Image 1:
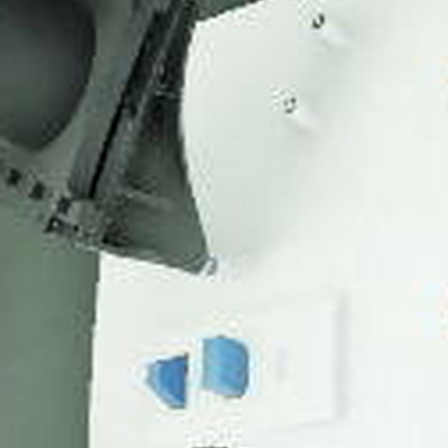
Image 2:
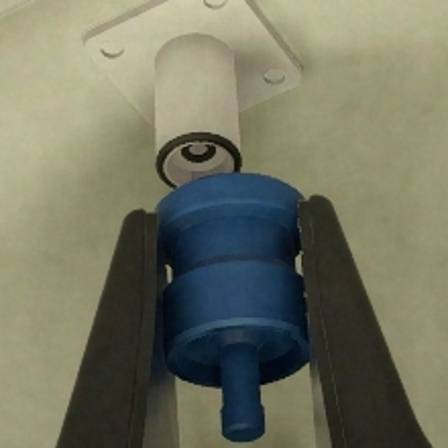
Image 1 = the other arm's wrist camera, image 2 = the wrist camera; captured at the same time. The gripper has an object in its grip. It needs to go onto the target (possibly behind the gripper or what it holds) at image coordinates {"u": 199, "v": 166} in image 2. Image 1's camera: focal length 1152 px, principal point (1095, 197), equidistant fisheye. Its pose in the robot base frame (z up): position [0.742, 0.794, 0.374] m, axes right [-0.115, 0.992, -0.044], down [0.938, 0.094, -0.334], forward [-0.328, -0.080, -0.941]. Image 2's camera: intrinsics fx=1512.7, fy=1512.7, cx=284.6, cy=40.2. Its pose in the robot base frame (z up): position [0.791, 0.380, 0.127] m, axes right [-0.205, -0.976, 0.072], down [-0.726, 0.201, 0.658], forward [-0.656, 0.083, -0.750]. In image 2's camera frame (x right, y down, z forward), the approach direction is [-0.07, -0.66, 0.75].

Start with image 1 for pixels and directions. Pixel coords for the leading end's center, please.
(197, 260)

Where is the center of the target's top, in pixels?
(210, 266)

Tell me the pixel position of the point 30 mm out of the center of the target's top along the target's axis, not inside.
(163, 244)

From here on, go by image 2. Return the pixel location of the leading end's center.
(230, 211)

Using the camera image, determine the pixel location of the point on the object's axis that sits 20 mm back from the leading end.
(242, 410)

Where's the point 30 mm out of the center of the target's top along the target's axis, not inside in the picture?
(209, 428)

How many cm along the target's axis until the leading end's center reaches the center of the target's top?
0.64 cm

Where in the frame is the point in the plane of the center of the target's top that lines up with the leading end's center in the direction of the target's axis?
(227, 162)

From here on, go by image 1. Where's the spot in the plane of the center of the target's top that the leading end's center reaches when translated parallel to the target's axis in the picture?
(206, 265)

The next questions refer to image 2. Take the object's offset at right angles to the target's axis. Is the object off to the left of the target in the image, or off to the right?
It's off to the right.

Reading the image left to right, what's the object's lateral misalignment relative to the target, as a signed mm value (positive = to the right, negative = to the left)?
+2.8 mm

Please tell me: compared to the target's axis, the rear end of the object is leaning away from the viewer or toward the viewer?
away

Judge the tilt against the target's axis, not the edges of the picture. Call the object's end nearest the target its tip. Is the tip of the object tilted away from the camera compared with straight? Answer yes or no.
no
